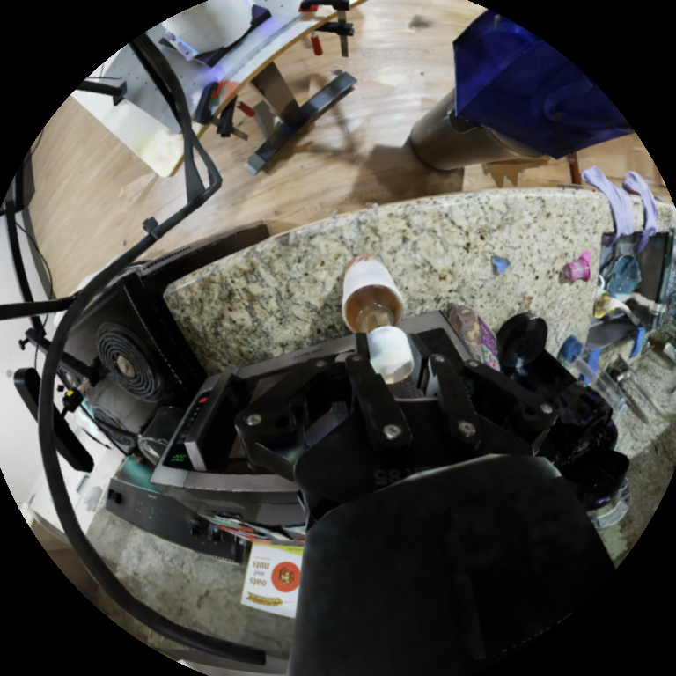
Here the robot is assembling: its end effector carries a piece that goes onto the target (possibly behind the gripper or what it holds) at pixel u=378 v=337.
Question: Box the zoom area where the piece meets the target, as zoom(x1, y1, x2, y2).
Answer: zoom(320, 250, 470, 400)
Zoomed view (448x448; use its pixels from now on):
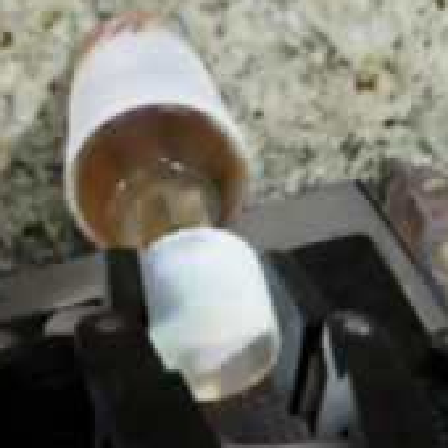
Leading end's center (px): (196, 280)
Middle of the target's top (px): (174, 261)
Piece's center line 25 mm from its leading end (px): (208, 361)
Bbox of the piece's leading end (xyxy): [130, 227, 260, 328]
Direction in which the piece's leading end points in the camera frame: [0.04, -0.64, 0.77]
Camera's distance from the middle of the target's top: 21.1 cm
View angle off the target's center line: 31.8°
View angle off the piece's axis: 41.8°
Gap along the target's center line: 36.9 mm
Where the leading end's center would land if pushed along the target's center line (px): (178, 207)
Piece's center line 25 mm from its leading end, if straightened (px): (211, 347)

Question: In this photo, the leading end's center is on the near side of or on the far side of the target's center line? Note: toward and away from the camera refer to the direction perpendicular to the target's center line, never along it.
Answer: Near side

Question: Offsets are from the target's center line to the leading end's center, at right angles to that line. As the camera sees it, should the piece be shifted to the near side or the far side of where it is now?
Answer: the far side

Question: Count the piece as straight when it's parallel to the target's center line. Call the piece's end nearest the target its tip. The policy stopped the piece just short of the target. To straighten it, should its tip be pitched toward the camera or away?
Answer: Its tip should be pitched away from the camera.

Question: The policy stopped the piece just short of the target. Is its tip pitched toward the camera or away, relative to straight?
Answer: Its tip is pitched toward the camera.
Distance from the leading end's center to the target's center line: 17.1 mm
